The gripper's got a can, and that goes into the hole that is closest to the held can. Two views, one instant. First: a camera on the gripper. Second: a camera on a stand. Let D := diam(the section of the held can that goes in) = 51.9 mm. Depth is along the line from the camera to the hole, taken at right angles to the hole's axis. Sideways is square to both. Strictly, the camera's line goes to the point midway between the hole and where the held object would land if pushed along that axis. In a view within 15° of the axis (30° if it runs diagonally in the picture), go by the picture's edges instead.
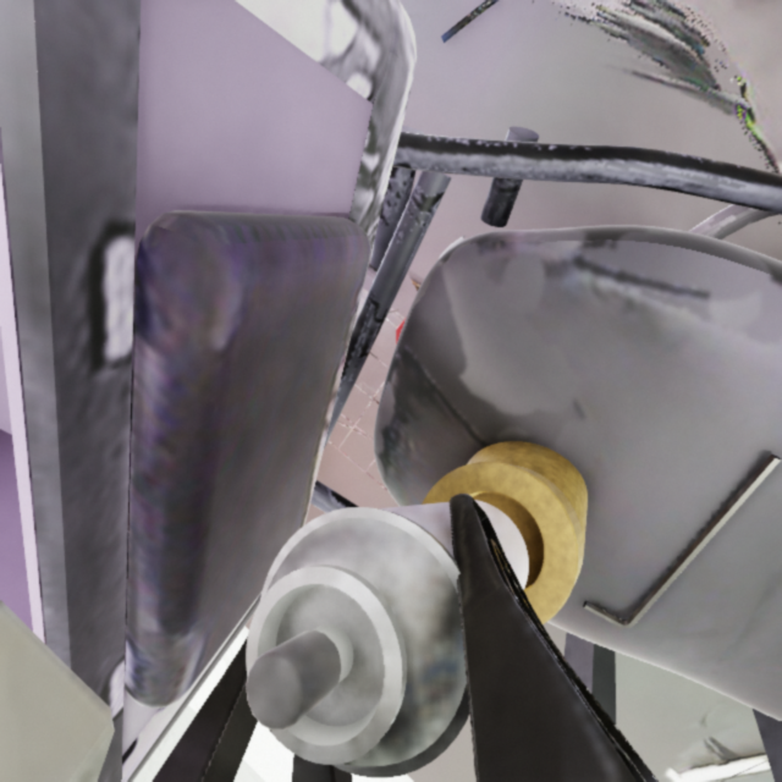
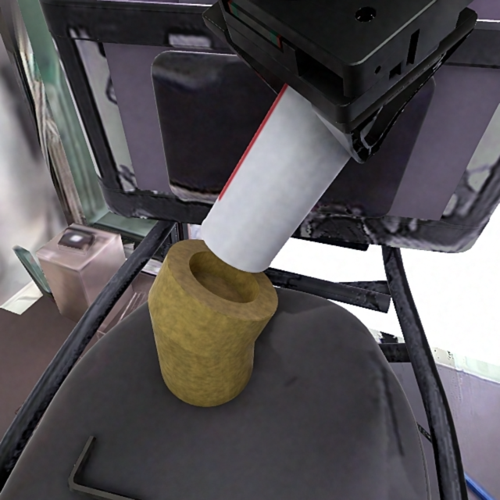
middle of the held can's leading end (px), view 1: (469, 557)
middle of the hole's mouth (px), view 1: (489, 544)
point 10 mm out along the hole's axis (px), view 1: (484, 547)
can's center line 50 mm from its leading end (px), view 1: (441, 576)
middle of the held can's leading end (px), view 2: (236, 244)
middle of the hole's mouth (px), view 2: (225, 275)
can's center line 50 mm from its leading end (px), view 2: (277, 182)
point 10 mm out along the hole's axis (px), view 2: (231, 264)
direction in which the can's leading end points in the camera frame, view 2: [-0.50, 0.72, 0.48]
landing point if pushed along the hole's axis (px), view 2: (220, 272)
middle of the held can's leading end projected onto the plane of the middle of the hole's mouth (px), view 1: (484, 550)
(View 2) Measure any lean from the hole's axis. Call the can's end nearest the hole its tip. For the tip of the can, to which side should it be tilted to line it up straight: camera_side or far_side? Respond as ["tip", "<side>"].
["tip", "camera_side"]
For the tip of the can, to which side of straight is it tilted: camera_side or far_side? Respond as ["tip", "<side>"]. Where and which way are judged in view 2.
["tip", "far_side"]
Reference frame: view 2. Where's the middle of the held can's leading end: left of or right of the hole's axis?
left
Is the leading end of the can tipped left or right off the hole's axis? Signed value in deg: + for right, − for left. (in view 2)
-4
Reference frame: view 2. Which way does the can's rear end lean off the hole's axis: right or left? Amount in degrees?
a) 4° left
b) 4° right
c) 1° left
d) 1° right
b
